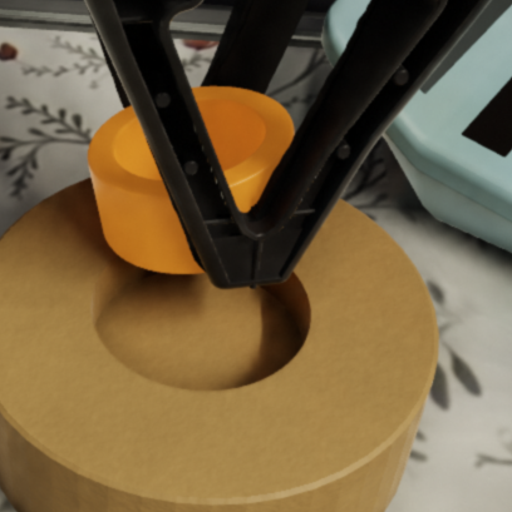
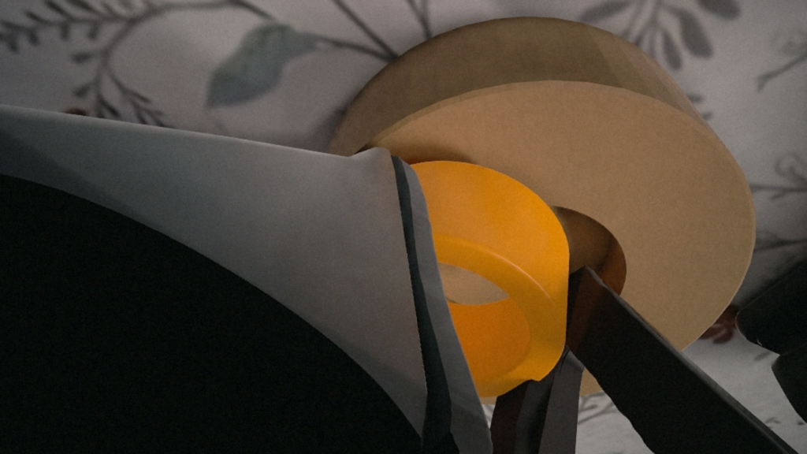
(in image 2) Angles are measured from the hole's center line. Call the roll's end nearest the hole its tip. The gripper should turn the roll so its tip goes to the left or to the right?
So the tip goes to the left.
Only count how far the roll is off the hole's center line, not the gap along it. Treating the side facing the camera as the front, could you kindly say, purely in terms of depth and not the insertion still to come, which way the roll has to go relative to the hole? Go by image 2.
Toward the back
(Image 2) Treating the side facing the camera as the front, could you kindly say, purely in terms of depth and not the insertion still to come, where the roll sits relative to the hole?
In front of it
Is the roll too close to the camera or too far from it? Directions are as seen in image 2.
Too close
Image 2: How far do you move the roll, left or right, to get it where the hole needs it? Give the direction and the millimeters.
11 mm right
